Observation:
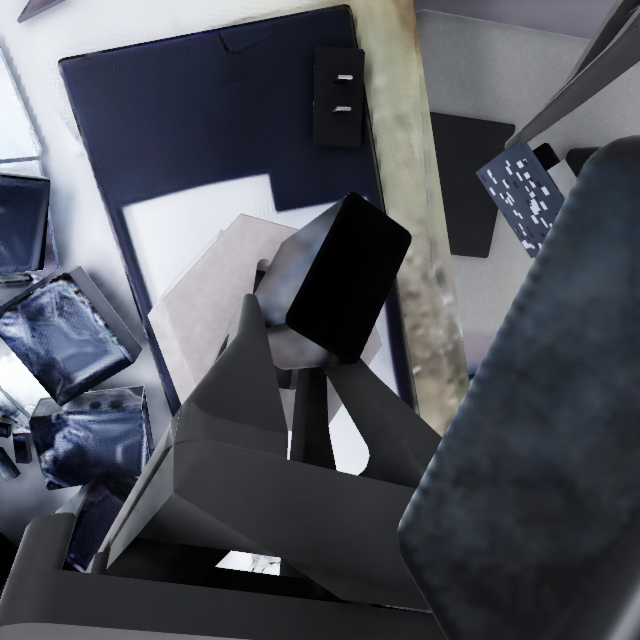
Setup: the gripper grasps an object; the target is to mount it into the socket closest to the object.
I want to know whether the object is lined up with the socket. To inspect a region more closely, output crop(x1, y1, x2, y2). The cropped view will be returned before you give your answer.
crop(150, 170, 450, 470)
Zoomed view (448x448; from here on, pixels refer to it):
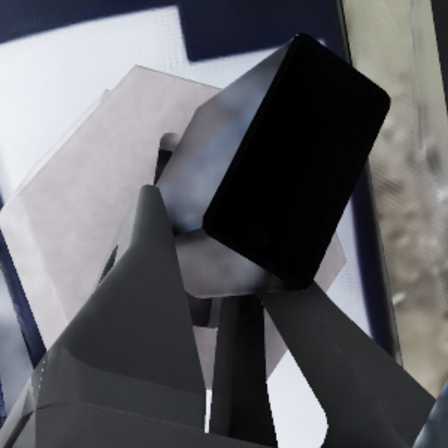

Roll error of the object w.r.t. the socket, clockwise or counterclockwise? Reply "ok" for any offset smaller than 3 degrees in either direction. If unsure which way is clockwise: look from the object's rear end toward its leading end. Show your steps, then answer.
Across its leading end, its midline runs from [160, 174] to [240, 224]
Matched to the socket, that would run from [155, 190] to [244, 209]
So it's rolled about 19° clockwise
Answer: clockwise

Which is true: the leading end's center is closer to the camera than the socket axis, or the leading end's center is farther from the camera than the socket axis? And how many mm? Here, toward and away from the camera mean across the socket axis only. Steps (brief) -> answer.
Leading end at [201, 200], socket at [197, 231]
Gap along the axis ≈ 1.7 mm
Pushed straight in, it lands at [198, 201]
Its miss has a component of 10.8 px farther from the camera
Scale that way ≈ 3.88 px/mm
Offset = 10.8 / 3.88 = 2.8 mm
Answer: 2.8 mm farther

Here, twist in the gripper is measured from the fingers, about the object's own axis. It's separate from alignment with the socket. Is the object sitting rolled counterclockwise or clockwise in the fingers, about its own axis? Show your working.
Across its leading end, its midline runs from [160, 174] to [240, 224]
Square in the fingers, that would run from [156, 184] to [243, 215]
So it's rolled about 12° clockwise
Answer: clockwise

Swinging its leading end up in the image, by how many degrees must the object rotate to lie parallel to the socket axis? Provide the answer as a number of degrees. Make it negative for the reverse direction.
0

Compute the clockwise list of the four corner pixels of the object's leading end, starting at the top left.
[199, 101], [275, 151], [202, 302], [117, 254]

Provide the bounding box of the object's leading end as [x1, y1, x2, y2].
[117, 101, 275, 302]

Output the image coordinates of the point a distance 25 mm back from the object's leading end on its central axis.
[243, 182]

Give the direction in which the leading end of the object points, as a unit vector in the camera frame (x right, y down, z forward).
[-0.42, 0.12, 0.90]

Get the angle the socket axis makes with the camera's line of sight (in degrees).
22

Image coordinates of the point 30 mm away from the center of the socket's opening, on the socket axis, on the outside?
[249, 215]

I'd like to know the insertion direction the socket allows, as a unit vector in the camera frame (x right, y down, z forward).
[-0.42, 0.11, 0.90]
